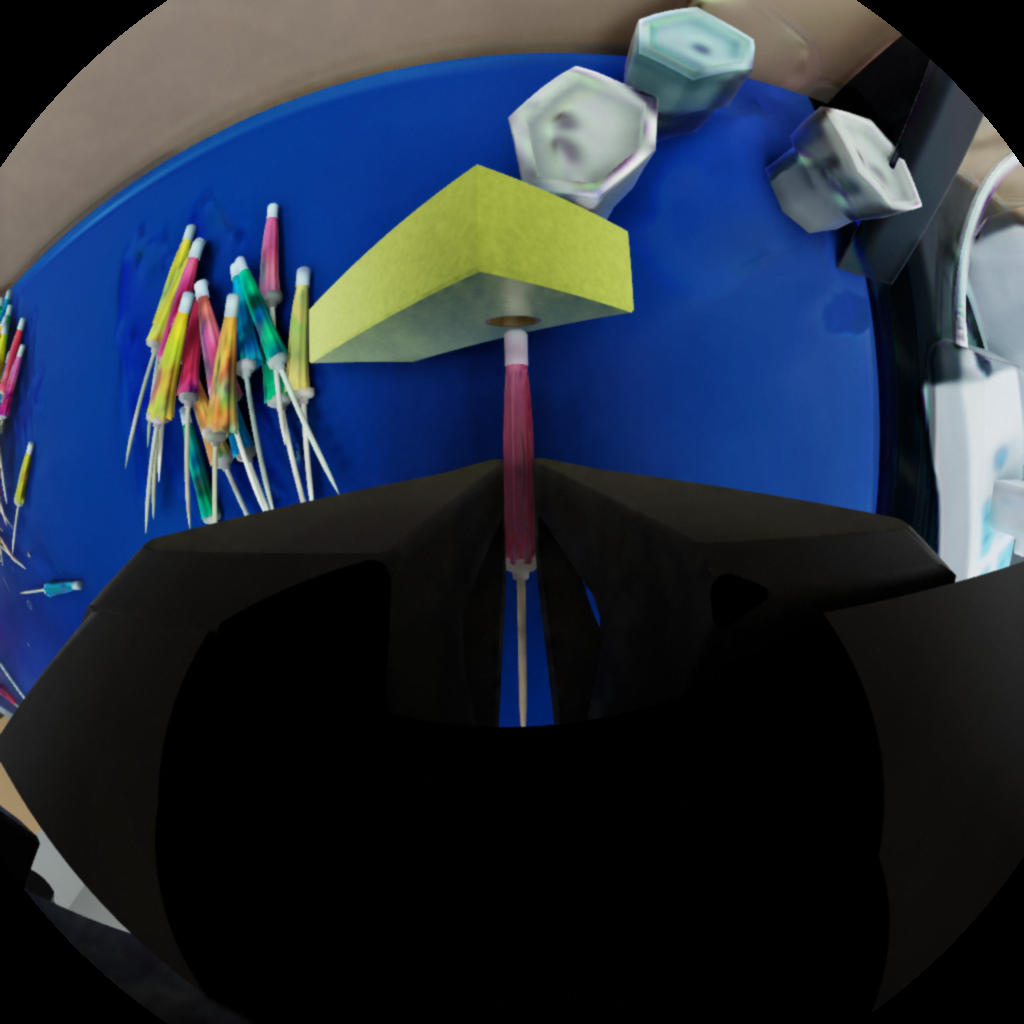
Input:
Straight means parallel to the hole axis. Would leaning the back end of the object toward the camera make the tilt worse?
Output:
Yes

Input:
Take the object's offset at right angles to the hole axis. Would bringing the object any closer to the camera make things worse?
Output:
No
